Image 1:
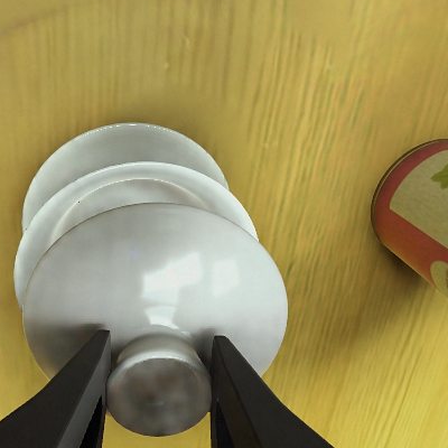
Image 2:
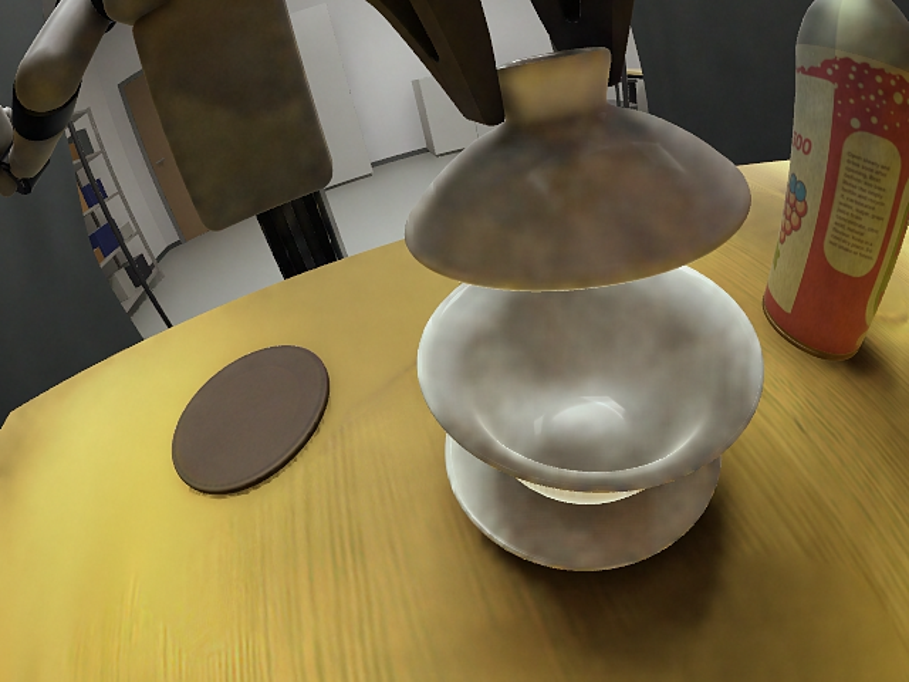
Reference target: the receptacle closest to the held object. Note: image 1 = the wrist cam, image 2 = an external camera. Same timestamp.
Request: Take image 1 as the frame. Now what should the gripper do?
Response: Tilt the held object's back end 7° to the right, pivoting on its leading end. Move the held object 1.7 mm to the left and 7.1 mm further from the camera. Then guide it straight in.

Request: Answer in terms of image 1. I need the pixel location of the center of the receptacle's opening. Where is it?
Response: [141, 279]

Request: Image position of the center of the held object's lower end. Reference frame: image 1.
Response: [156, 320]

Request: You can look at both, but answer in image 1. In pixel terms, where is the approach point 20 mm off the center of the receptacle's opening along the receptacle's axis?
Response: [148, 313]

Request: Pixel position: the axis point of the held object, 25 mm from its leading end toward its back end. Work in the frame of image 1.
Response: [158, 386]

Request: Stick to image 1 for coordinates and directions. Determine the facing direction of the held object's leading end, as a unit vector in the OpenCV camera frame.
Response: [-0.04, -0.40, 0.92]

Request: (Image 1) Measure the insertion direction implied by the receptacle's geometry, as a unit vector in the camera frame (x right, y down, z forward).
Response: [-0.16, -0.40, 0.90]

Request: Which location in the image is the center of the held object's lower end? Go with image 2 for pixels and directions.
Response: [572, 188]

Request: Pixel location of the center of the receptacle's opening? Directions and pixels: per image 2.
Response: [591, 328]

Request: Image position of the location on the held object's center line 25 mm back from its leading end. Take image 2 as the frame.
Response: [547, 74]

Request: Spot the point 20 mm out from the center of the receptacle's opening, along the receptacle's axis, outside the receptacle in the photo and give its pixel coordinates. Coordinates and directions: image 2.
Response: [593, 255]

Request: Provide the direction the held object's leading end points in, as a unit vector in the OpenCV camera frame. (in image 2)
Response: [0.31, 0.71, 0.63]

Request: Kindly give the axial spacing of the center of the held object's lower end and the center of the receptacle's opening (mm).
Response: 33.3 mm

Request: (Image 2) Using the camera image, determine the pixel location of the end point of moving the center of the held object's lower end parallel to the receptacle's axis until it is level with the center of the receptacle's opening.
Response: [577, 312]

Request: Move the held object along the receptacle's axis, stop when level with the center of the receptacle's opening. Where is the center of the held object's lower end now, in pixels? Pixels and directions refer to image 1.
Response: [142, 261]

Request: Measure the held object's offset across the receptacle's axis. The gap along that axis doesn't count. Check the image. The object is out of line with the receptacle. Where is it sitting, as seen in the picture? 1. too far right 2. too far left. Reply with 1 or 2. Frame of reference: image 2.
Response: 2

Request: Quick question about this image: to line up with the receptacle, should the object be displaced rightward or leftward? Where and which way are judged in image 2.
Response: It should be displaced rightward.
